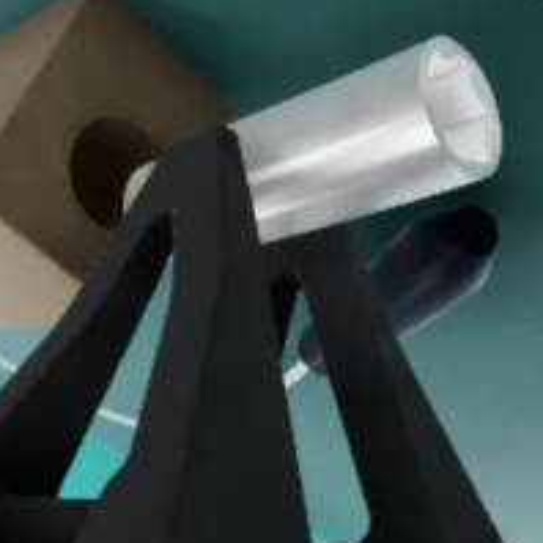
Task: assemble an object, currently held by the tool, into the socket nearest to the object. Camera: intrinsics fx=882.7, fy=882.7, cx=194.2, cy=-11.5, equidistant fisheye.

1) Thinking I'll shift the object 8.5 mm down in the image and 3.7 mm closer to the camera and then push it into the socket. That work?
Not yet. That move goes the wrong way. Swing the object's rear end 3.4° down in the image and 2.3° closer to the camera, pivoting on its leading end. Shift the object 8.5 mm up in the image and 3.7 mm closer to the camera. Then slide it straight in.
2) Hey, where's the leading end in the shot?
[160, 212]
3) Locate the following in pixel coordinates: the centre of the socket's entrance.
[119, 174]
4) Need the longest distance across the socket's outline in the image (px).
119
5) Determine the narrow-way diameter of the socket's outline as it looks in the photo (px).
94
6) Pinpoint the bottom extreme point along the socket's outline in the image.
[134, 231]
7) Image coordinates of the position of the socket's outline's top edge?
[104, 116]
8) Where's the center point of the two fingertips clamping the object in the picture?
[251, 168]
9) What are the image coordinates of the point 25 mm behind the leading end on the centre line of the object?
[258, 179]
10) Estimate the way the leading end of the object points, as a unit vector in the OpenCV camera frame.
[-0.66, 0.38, 0.64]
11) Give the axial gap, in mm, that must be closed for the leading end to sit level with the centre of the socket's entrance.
4.1 mm
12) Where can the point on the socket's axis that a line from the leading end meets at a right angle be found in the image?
[132, 170]
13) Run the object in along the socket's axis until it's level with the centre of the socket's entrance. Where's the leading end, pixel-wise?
[146, 215]
